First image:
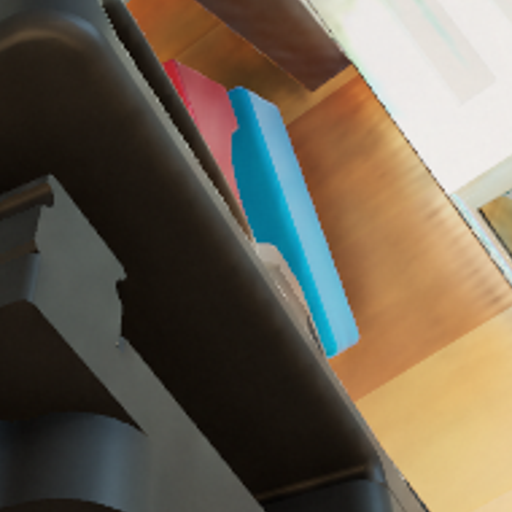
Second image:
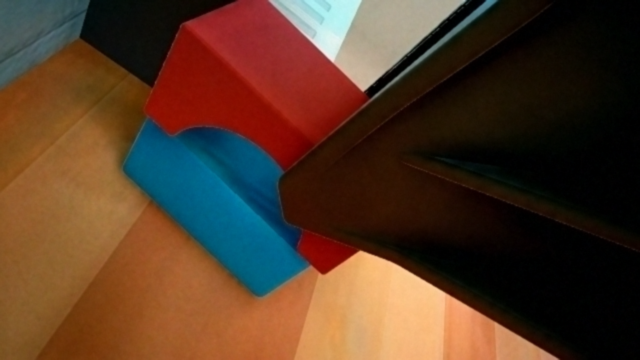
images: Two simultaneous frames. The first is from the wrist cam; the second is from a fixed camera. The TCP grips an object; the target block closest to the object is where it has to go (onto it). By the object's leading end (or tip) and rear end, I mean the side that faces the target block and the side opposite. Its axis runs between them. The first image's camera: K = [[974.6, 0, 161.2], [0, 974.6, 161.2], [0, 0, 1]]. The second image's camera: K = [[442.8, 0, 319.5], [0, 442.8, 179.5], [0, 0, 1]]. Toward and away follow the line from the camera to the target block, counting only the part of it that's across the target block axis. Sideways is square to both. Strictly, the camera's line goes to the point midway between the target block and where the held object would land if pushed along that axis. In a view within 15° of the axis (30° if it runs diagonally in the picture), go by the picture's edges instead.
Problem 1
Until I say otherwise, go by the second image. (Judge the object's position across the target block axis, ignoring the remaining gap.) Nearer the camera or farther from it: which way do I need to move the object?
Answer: Farther from it.
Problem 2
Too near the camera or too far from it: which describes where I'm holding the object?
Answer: Too near the camera.
